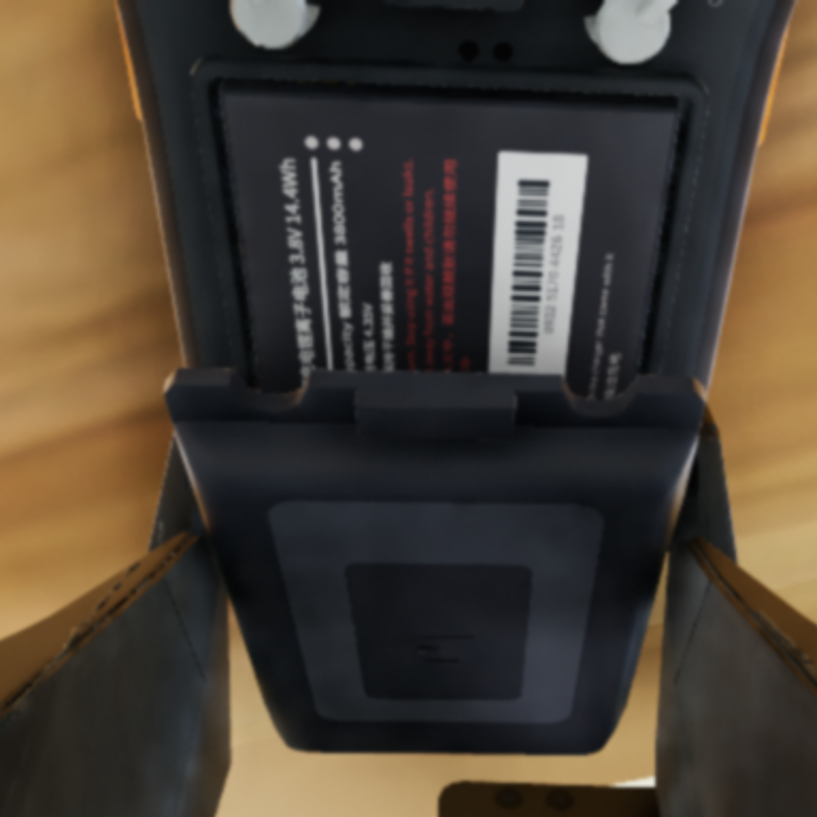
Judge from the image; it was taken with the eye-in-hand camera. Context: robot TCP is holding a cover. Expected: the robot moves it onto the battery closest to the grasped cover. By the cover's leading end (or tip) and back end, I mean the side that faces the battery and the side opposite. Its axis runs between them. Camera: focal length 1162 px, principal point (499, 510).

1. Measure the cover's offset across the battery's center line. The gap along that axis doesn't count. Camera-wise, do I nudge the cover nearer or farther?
nearer
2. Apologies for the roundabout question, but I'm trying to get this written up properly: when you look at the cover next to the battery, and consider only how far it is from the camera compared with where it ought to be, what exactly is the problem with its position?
It's too far from the camera
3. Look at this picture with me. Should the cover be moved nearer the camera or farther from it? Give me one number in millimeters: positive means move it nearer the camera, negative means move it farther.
+30.1 mm
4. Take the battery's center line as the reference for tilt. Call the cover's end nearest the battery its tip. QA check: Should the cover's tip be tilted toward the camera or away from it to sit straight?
The tip should be tilted 9° away from the camera.
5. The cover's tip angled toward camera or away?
toward
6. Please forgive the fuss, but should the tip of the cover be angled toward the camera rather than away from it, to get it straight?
No
